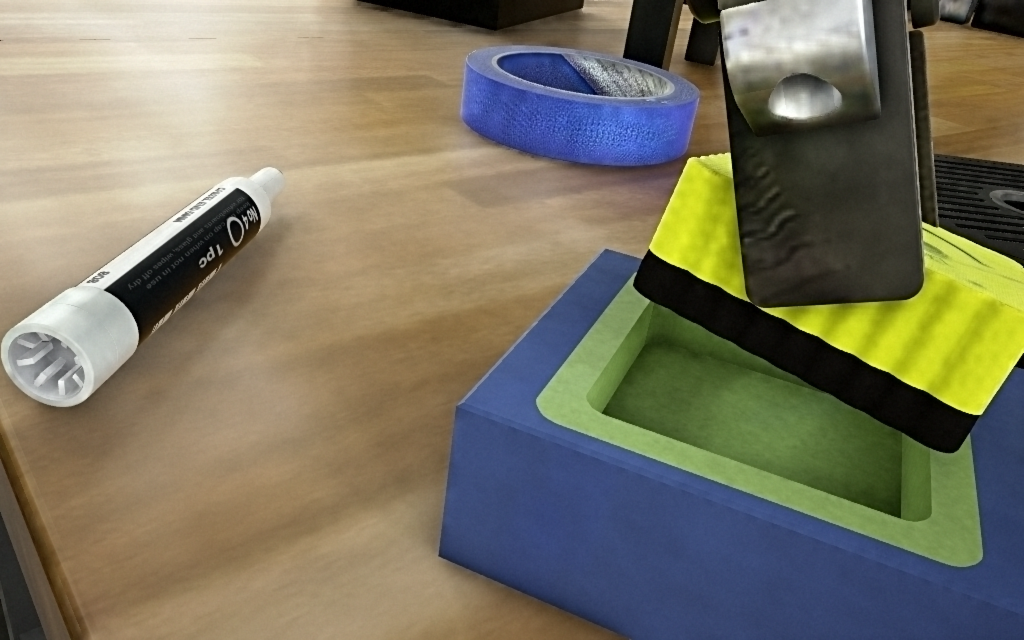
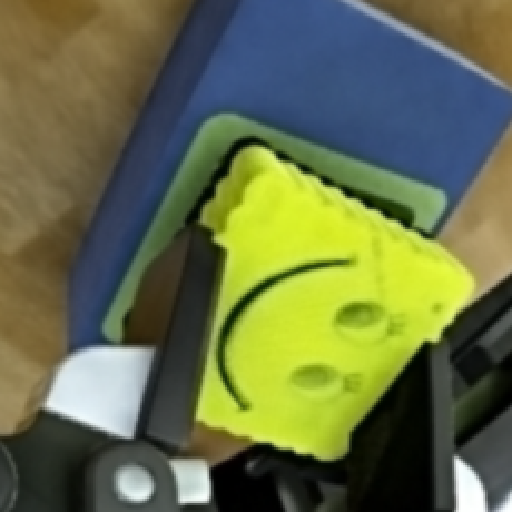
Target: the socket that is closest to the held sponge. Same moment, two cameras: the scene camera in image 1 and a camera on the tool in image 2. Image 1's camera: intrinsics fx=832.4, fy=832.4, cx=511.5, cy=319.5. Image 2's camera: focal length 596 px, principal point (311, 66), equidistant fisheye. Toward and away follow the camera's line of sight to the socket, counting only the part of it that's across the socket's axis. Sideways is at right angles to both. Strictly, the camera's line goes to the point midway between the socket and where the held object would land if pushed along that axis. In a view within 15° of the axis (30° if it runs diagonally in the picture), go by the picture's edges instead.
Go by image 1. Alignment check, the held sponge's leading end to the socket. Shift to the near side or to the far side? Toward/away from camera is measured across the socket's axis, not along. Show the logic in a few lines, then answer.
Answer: Image 1: leading end at (806, 331), socket at (769, 382)
Image 2: leading end at (280, 286), socket at (277, 272)
Let g be the gap along the axis, d the offset away from image 1's camera, and s the offset to the right in image 1
s ≈ 3.0 mm
In image 1 it looks 10.0 mm out along the axis: 0.88 g + 0.48 d - 0.01 s = 10.0
In image 2 it looks 2.9 mm out along the axis: 0.7 g - 0.52 d - 0.49 s = 2.9
Solving: g = 9.2 mm, d = 4.0 mm
Answer: Near side

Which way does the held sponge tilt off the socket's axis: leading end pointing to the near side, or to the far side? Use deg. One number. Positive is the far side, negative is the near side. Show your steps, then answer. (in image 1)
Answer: If it were straight, the held sponge would be seen about 65° from end-on
It's seen about 75° from end-on
Its back end leans 75 - 65 = 10° to the far side, so its leading end points to the near side
Answer: -10

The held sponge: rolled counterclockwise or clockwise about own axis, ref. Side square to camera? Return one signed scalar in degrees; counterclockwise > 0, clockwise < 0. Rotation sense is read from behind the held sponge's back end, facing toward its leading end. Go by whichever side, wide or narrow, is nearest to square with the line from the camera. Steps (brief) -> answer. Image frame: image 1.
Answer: Across its leading end, its midline runs from (673, 263) to (956, 407)
Square to the camera, that would run from (671, 264) to (956, 405)
So it's rolled about 2° clockwise
Answer: -2

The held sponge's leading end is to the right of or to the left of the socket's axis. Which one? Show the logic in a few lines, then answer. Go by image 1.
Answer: Leading end at (806, 331), socket at (769, 382)
Gap along the axis ≈ 9.2 mm
Pushed straight in, it lands at (790, 377)
Its miss has a component of 18.1 px right
Scale that way ≈ 6.13 px/mm
Offset = 18.1 / 6.13 = 3.0 mm
Answer: Right

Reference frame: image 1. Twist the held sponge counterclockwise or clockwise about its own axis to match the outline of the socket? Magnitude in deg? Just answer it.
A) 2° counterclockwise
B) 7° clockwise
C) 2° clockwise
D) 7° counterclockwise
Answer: D

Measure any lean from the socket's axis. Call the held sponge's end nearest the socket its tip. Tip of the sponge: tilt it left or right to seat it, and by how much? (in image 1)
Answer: Right by 9°

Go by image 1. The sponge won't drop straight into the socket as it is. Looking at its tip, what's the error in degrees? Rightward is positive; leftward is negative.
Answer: -9°
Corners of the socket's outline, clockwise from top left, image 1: (661, 284), (926, 362), (932, 530), (578, 405)
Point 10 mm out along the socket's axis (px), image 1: (786, 331)
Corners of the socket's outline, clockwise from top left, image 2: (226, 144), (422, 210), (315, 360), (130, 327)
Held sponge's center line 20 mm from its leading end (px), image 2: (303, 339)
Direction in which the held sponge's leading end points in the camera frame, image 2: [-0.26, -0.16, 0.95]
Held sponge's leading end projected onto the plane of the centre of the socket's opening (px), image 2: (269, 258)

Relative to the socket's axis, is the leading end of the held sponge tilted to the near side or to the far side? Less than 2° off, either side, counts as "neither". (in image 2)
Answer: Far side
